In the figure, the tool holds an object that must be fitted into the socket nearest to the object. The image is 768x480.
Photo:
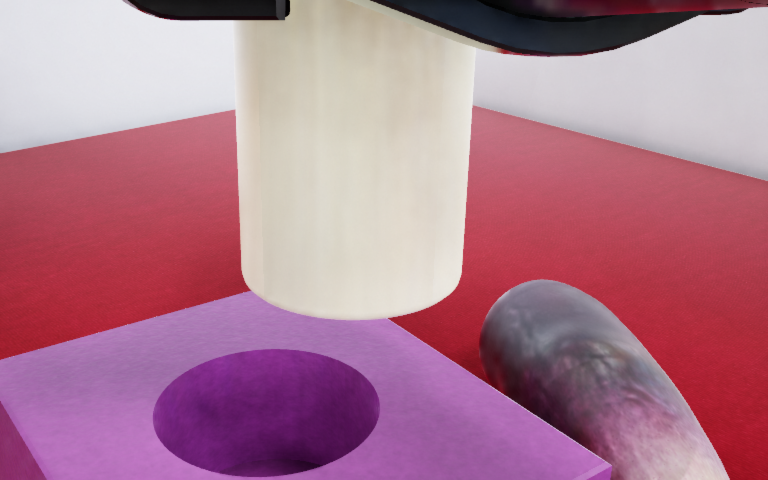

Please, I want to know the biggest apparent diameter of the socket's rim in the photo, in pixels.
226

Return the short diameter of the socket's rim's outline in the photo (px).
127

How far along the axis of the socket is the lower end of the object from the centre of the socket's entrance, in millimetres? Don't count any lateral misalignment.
27 mm

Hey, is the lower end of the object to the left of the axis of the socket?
no

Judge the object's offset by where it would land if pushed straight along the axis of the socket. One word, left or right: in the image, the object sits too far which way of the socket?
right

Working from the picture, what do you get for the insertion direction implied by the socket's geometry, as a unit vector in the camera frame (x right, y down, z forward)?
[-0.03, 0.92, 0.39]

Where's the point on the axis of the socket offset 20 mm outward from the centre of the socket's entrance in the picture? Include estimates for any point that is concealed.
[265, 326]

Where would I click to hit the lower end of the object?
[352, 274]

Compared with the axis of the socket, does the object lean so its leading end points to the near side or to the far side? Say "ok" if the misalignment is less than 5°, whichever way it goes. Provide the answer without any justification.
ok

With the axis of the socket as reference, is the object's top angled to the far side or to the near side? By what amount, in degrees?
1° to the far side

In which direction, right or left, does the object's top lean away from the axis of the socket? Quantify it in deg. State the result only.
0°

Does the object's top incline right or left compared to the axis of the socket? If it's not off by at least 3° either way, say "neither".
neither

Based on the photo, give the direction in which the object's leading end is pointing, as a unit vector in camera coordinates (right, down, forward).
[-0.03, 0.93, 0.37]

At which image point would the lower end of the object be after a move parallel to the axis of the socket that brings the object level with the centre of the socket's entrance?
[350, 378]

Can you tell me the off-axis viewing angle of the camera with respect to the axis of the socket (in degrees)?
56

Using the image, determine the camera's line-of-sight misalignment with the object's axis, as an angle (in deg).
66

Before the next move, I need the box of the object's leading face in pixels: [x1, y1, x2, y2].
[243, 235, 459, 323]

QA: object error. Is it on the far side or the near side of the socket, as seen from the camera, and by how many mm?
Far side, 11 mm

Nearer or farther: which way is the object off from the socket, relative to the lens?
Farther
